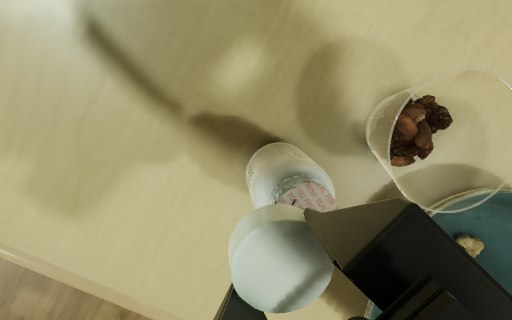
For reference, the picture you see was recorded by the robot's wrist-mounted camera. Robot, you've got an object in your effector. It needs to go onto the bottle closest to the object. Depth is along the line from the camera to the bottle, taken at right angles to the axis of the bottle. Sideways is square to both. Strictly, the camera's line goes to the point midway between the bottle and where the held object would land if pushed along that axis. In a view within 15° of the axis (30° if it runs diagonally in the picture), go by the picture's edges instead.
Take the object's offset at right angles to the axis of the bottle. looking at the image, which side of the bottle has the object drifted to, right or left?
left

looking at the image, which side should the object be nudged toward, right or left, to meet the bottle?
right
